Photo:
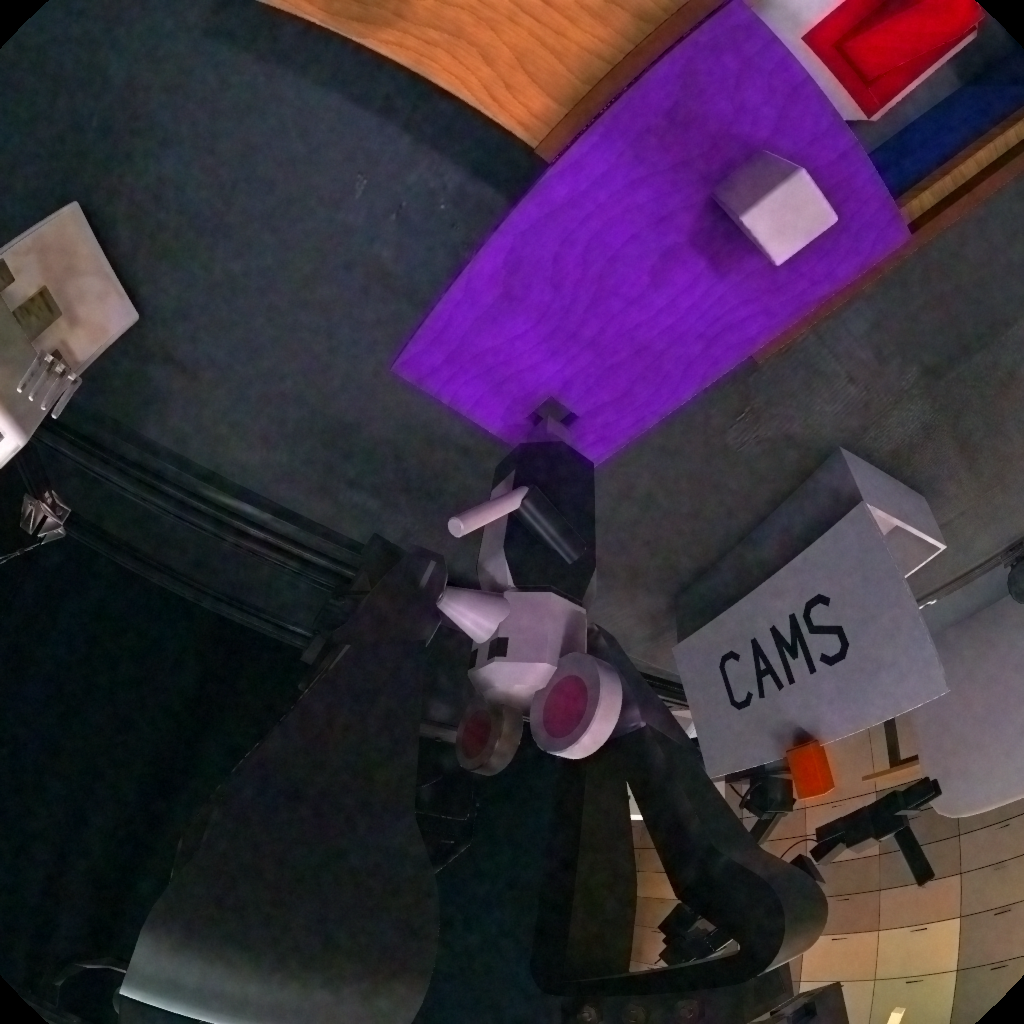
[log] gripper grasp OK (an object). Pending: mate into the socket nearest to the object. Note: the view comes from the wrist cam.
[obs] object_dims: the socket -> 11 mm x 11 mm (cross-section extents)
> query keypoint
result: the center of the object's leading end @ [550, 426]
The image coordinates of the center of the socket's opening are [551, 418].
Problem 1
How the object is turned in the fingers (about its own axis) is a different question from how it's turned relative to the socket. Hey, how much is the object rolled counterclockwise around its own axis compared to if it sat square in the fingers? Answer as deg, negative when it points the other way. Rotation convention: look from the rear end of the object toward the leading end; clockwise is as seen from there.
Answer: 0
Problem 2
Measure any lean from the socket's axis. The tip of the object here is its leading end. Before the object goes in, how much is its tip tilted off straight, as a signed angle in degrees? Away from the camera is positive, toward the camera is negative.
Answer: +4°
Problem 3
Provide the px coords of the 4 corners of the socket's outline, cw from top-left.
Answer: [525, 418], [549, 396], [578, 417], [553, 438]
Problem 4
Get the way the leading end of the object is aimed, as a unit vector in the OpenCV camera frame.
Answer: [0.11, -0.72, 0.68]
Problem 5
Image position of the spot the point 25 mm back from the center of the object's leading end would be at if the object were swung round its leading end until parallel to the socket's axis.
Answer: [545, 486]
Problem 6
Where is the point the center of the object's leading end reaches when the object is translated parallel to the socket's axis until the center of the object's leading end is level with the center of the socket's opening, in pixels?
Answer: [550, 423]
